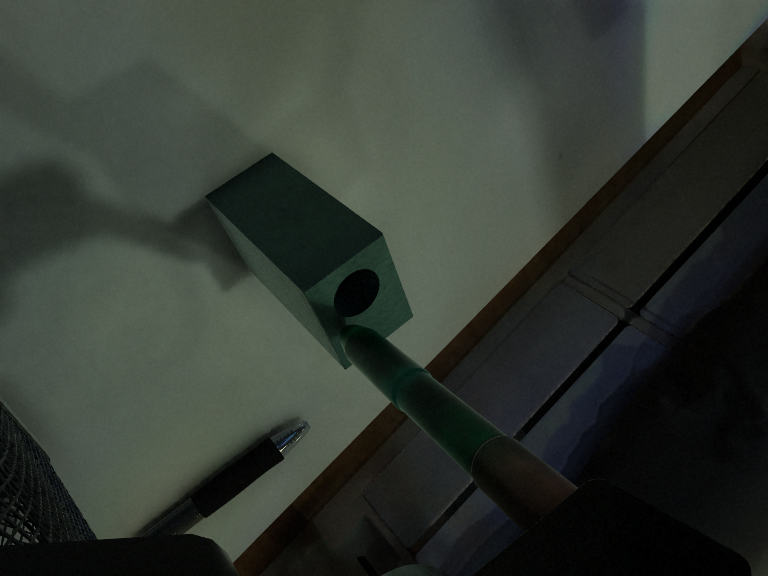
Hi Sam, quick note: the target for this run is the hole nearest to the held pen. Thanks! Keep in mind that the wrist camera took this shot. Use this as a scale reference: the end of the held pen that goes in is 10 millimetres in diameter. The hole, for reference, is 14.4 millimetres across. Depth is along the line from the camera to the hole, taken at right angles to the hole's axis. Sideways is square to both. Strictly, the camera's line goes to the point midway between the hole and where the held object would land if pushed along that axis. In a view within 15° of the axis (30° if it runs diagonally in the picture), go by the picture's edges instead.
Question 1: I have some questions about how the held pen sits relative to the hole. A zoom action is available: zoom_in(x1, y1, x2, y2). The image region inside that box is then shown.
zoom_in(280, 210, 490, 420)
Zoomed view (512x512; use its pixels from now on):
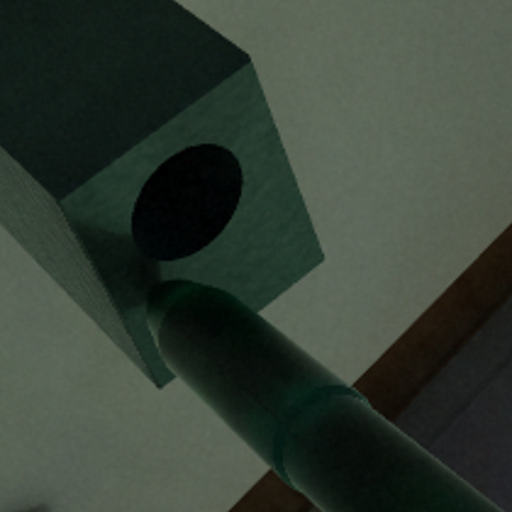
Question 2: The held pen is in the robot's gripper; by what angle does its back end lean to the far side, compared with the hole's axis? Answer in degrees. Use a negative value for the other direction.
-22
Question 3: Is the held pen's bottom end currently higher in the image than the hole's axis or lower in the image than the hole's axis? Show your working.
Leading end at (158, 294), hole at (188, 203)
Gap along the axis ≈ 1.5 mm
Pushed straight in, it lands at (151, 287)
Its miss has a component of 86.9 px toward the bottom of the picture
Scale that way ≈ 9.17 px/mm
Offset = 86.9 / 9.17 = 9.5 mm
Answer: lower
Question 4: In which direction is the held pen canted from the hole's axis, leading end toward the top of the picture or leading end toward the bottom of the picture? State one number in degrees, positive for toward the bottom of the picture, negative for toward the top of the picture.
2
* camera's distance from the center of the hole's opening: 16.9 cm
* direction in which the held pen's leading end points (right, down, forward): [-0.40, -0.24, 0.89]
